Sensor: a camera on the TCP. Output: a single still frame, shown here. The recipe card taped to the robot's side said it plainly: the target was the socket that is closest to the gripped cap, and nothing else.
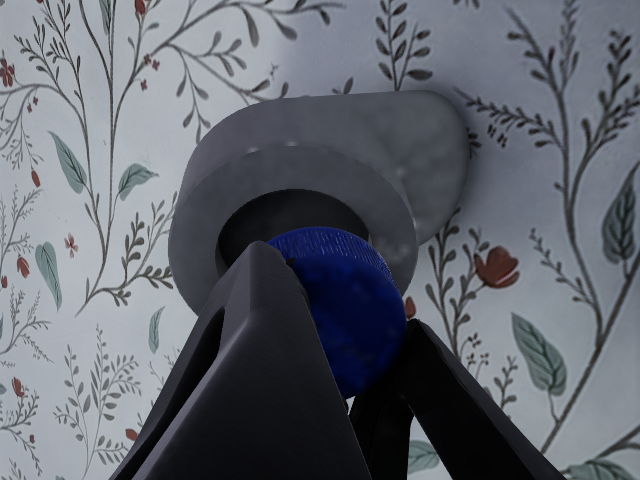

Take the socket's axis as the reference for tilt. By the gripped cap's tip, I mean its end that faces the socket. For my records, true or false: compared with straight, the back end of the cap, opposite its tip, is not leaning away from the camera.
True
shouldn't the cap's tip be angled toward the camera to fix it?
yes
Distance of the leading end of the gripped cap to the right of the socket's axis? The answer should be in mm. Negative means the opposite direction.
3.1
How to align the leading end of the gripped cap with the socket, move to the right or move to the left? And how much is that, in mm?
left, 3.1 mm
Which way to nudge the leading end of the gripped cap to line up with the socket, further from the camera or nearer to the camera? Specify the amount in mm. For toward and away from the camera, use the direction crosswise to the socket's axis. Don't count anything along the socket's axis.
further, 0.2 mm
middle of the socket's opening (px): (294, 259)
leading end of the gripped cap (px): (313, 301)
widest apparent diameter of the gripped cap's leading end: 164 px
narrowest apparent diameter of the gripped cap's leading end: 141 px
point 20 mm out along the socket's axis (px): (297, 321)
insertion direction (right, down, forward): [-0.06, -0.53, 0.85]
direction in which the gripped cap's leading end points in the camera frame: [-0.15, -0.40, 0.90]
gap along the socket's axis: 14.8 mm
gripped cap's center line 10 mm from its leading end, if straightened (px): (316, 336)
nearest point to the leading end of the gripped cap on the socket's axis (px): (296, 303)
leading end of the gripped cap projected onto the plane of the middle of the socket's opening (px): (309, 257)
